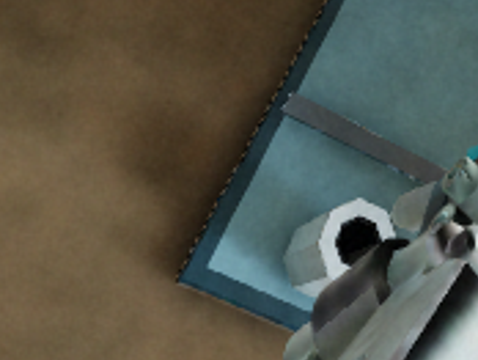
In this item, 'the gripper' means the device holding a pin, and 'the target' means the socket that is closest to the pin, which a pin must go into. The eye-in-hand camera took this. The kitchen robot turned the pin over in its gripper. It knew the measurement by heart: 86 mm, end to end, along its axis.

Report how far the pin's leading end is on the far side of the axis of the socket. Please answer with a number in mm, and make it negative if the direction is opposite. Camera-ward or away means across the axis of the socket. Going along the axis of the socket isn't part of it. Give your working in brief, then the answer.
Leading end at (399, 215), socket at (359, 242)
Gap along the axis ≈ 24.2 mm
Pushed straight in, it lands at (366, 229)
Its miss has a component of 10.6 px to the far side
Scale that way ≈ 3.45 px/mm
Offset = 10.6 / 3.45 = 3.1 mm
Final answer: +3.1
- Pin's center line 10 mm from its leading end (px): (419, 208)
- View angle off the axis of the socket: 21 degrees
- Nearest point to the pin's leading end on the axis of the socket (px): (391, 228)
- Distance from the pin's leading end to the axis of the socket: 3.8 mm
